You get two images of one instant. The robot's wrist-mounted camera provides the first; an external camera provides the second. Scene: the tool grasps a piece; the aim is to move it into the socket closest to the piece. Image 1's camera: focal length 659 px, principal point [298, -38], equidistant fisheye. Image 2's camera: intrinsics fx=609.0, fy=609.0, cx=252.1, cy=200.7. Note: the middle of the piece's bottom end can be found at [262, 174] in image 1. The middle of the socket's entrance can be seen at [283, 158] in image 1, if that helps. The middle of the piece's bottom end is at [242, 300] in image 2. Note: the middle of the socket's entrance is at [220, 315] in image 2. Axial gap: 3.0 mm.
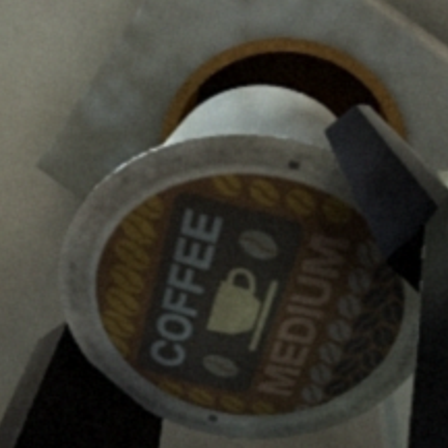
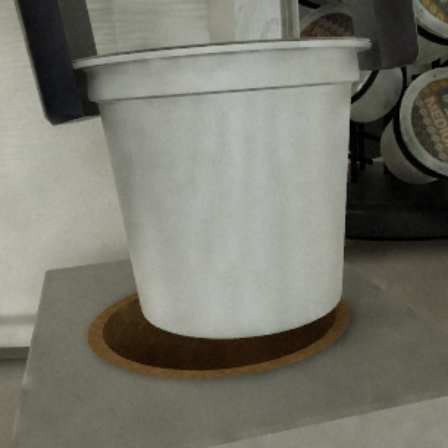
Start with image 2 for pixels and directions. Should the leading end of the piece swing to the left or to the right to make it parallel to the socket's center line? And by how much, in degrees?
Left, 0.6°
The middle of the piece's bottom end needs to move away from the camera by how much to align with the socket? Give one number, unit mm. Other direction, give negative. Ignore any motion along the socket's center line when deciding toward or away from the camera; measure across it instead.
1.0
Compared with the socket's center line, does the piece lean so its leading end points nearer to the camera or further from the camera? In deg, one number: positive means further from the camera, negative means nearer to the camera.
-1.4
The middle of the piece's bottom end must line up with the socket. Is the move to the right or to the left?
Left
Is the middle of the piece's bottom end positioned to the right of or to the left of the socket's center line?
Right
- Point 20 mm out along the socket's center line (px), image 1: [278, 203]
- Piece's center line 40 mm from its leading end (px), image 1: [249, 291]
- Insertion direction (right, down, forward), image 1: [0.02, -0.09, 1.00]
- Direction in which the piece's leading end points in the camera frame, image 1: [-0.01, -0.10, 0.99]
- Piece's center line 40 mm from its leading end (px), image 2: [224, 81]
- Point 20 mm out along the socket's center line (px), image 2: [212, 211]
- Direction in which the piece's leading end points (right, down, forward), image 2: [0.07, 0.98, 0.18]
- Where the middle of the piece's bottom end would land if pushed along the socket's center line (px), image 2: [243, 315]
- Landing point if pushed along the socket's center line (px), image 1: [263, 168]
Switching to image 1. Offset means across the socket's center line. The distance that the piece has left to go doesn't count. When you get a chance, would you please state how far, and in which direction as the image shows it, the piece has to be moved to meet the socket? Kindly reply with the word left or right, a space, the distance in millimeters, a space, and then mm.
right 3.5 mm
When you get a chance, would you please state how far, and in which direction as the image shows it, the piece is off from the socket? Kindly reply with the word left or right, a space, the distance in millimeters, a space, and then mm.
left 3.5 mm
